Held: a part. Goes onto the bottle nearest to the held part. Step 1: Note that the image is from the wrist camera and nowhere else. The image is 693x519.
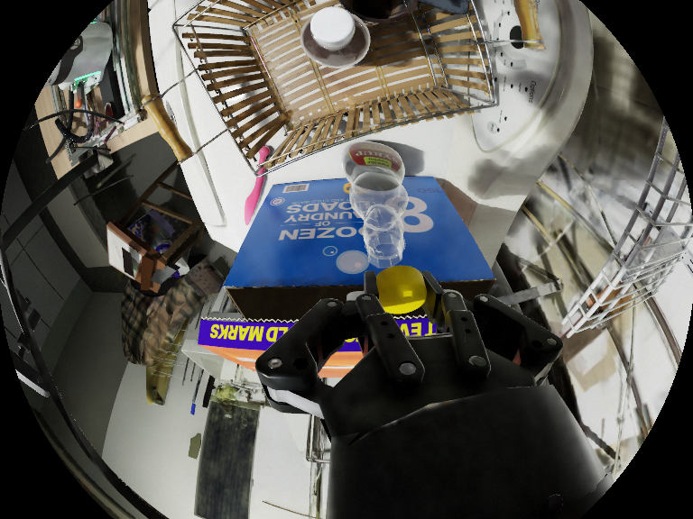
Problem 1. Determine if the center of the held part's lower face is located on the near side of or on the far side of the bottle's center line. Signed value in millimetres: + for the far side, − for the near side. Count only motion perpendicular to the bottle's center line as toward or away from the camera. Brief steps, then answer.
Leading end at (398, 282), bottle at (385, 256)
Gap along the axis ≈ 37.2 mm
Pushed straight on, it lands at (392, 247)
Its miss has a component of 7.7 px to the near side
Scale that way ≈ 0.9 px/mm
Offset = 7.7 / 0.9 = 8.6 mm
So: -8.6
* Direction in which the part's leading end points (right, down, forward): [0.01, -0.68, 0.73]
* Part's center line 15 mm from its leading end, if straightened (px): (401, 300)
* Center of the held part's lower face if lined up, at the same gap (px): (390, 291)
